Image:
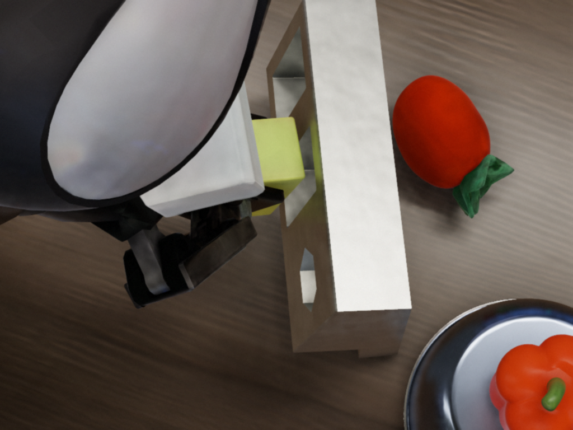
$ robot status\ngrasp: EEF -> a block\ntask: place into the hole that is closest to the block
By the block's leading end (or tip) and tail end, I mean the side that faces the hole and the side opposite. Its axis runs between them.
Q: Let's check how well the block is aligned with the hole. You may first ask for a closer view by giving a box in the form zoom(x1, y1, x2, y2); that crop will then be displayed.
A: zoom(170, 40, 420, 290)
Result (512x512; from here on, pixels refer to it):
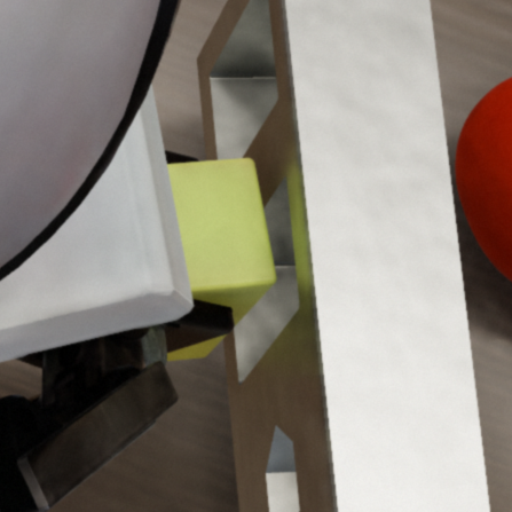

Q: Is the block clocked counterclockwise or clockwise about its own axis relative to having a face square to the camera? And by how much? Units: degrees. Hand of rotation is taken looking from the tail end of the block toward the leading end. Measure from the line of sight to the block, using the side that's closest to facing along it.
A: 16 degrees counterclockwise

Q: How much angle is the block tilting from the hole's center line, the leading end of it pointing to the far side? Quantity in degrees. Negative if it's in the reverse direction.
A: 4

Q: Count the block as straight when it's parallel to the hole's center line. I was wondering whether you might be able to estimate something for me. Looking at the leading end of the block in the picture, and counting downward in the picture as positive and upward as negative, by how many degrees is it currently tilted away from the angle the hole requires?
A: -4°

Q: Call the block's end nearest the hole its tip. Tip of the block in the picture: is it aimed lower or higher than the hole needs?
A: higher

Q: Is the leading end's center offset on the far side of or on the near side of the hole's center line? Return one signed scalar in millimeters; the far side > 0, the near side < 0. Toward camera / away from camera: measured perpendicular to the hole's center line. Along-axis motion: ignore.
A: 7.7

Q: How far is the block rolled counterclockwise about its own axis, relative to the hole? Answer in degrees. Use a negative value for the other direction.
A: -1

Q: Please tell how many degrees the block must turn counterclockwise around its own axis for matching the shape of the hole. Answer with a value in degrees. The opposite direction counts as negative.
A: 1

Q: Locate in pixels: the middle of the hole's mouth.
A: x=261, y=284

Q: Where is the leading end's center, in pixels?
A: x=231, y=260

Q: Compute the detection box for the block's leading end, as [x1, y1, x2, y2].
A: [187, 155, 279, 358]

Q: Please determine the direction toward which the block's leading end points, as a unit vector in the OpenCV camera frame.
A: [0.95, -0.10, 0.30]

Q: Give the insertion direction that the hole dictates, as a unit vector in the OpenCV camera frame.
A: [0.97, -0.02, 0.23]

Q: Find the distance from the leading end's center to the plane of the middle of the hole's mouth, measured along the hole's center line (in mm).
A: 5.3
